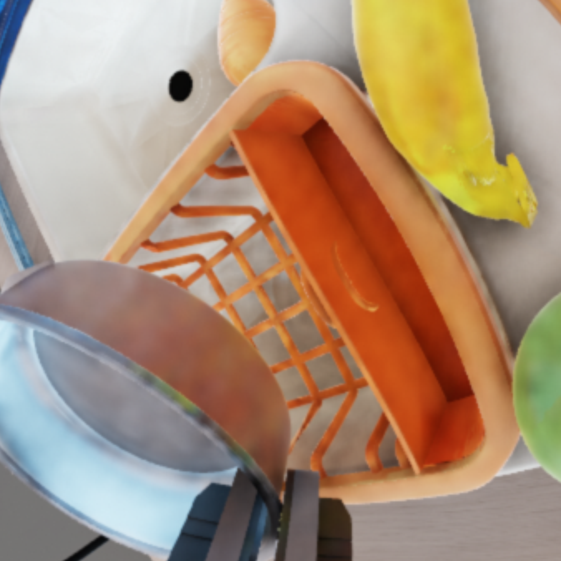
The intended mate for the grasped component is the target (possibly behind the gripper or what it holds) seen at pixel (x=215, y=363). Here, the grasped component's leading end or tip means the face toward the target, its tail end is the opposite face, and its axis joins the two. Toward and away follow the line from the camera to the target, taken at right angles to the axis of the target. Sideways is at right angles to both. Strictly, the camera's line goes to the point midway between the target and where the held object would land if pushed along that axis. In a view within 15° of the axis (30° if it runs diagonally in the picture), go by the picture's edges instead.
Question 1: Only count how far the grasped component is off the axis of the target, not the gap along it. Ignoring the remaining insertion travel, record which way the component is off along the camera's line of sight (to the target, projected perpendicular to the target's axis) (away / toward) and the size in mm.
Away, 2 mm

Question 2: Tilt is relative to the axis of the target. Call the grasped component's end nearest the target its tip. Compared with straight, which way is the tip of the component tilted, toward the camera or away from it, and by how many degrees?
Away from the camera, 7°

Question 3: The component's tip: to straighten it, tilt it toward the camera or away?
Toward, by 7°.

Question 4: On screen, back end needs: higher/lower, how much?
Higher, 22°

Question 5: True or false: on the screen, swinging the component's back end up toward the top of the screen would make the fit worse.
False

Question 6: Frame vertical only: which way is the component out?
Toward the top
